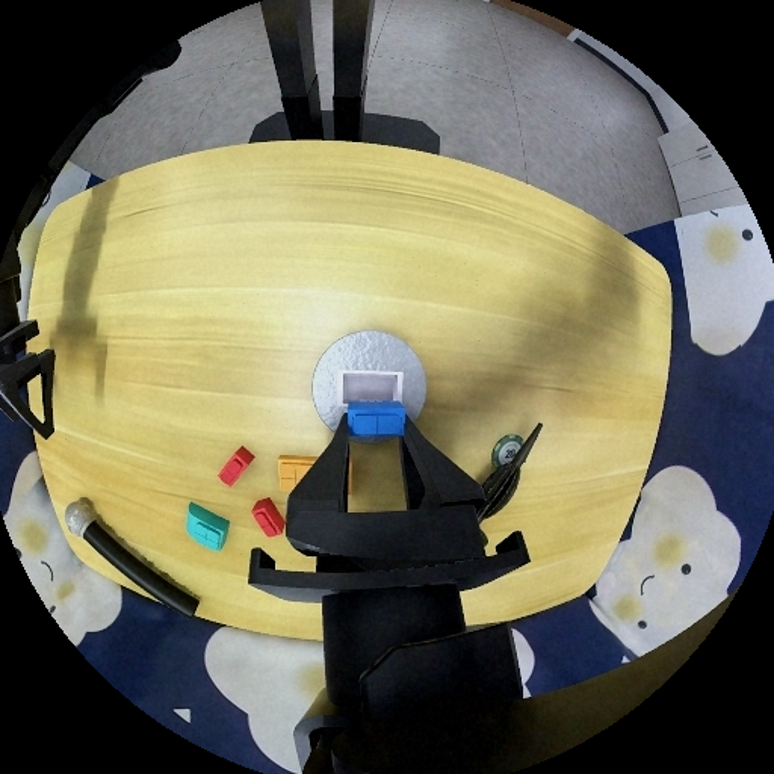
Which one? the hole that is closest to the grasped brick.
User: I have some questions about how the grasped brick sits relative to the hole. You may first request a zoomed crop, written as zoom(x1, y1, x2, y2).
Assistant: zoom(300, 310, 460, 470)
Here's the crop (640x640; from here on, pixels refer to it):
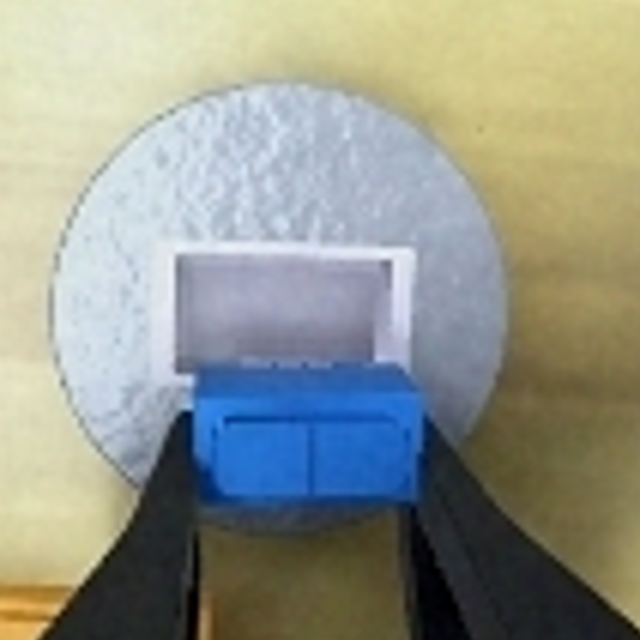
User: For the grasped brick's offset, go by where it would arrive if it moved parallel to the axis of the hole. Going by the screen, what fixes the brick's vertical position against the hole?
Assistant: Bring it higher
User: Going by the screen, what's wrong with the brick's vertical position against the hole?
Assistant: It's low
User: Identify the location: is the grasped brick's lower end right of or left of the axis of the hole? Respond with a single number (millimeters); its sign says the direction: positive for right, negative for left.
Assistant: 1.0
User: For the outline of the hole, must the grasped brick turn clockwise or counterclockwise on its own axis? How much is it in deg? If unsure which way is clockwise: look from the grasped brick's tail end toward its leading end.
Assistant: 2 degrees clockwise
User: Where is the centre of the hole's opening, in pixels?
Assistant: [282, 316]
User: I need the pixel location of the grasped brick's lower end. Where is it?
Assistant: [298, 414]
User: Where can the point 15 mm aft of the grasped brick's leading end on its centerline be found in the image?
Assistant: [306, 442]
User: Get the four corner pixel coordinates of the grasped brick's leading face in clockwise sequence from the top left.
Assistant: [195, 364], [402, 363], [399, 461], [196, 463]
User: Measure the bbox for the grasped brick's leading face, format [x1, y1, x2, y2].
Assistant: [195, 363, 402, 463]
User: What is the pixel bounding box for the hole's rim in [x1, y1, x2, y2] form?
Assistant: [172, 251, 393, 379]
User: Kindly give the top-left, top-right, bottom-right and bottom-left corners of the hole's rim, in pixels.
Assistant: [175, 251], [393, 259], [386, 379], [172, 373]
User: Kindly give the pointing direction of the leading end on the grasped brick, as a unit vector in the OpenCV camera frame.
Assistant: [-0.12, -0.17, 0.98]
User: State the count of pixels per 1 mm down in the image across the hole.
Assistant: 5.8
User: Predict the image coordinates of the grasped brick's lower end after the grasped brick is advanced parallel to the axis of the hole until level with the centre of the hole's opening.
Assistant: [289, 384]
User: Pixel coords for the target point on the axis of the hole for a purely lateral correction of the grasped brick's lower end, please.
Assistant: [291, 338]
